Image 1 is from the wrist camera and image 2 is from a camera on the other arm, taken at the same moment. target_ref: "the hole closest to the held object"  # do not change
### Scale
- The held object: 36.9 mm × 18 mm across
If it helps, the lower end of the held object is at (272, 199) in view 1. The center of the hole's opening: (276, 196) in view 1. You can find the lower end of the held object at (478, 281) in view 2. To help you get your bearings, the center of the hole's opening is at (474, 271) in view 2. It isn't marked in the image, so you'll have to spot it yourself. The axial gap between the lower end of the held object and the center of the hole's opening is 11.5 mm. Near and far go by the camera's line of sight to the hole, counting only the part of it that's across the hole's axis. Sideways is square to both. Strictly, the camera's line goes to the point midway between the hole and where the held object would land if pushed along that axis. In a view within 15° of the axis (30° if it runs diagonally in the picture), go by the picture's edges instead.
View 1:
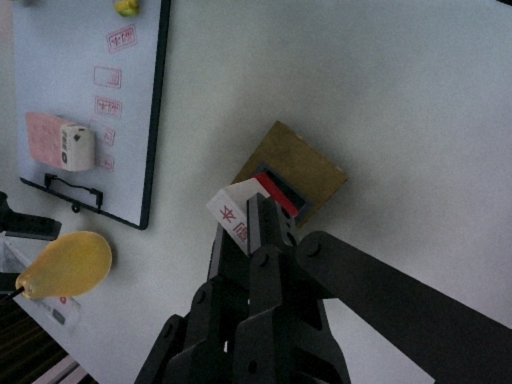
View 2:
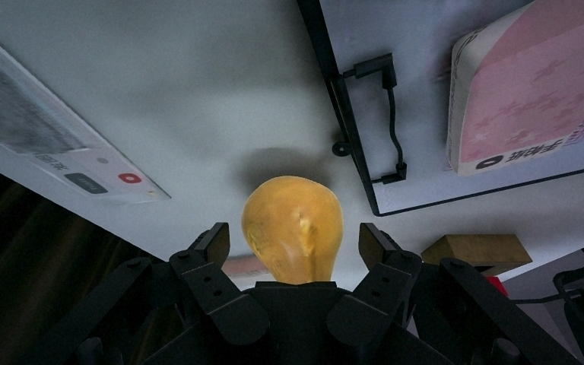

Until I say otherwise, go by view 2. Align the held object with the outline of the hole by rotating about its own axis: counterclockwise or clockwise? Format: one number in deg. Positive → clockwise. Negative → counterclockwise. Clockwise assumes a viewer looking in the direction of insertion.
-8
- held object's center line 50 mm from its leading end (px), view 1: (246, 216)
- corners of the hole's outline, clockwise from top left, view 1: (265, 166), (307, 203), (288, 224), (247, 189)
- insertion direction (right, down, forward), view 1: [0.32, -0.18, 0.93]
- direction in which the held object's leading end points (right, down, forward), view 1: [0.34, -0.14, 0.93]
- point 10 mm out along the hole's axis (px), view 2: (478, 279)
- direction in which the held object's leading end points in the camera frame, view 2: [-0.02, -0.77, 0.63]
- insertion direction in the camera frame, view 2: [-0.01, -0.79, 0.61]
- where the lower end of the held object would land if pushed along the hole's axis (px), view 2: (473, 271)
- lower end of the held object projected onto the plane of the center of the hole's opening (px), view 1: (276, 196)
